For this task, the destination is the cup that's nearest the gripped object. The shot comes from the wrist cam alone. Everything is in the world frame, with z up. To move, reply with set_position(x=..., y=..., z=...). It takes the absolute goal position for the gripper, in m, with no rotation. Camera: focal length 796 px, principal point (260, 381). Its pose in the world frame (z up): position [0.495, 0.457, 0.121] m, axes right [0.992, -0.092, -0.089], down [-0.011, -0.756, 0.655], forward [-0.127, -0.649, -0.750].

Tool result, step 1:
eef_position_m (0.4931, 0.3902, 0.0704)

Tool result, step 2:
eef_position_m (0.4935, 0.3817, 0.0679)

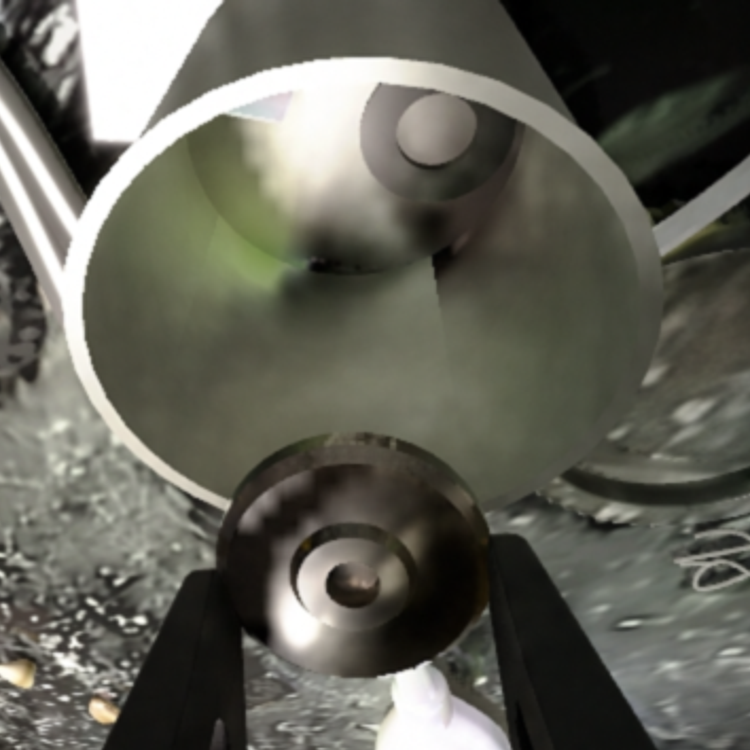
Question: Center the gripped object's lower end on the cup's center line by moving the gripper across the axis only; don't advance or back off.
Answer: set_position(x=0.4937, y=0.4052, z=0.0679)

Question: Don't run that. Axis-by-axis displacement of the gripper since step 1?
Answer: (0.0004, -0.0085, -0.0025)

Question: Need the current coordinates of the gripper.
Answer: (0.4935, 0.3817, 0.0679)
